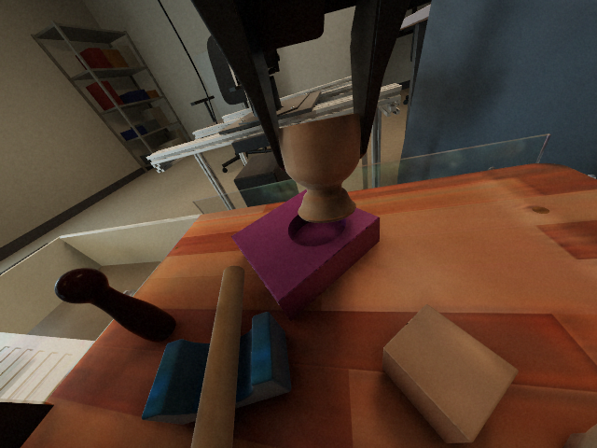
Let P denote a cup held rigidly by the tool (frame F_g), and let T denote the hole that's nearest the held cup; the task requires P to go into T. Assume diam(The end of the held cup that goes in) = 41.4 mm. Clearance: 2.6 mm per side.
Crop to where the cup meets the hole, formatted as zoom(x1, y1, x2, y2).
zoom(210, 100, 420, 310)
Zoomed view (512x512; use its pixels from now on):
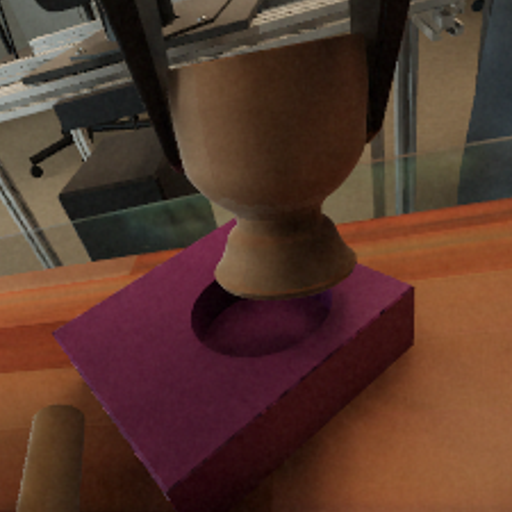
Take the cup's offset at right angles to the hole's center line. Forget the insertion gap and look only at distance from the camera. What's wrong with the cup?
Too close to the camera.
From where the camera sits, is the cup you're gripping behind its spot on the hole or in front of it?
In front
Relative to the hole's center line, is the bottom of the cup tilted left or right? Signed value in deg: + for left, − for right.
6
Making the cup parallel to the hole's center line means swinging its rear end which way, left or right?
Left
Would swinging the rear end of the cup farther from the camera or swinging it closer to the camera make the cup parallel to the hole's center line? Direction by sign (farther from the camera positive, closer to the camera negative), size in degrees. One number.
-12
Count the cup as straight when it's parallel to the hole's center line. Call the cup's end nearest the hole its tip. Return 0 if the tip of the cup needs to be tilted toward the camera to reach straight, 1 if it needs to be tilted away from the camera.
1
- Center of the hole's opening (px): (259, 303)
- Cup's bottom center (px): (284, 269)
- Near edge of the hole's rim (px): (268, 355)
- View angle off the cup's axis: 66 degrees
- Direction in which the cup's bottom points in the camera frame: [0.17, 0.88, 0.45]
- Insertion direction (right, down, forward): [0.26, 0.74, 0.62]
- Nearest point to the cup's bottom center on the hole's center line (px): (250, 270)
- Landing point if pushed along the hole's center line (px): (291, 303)
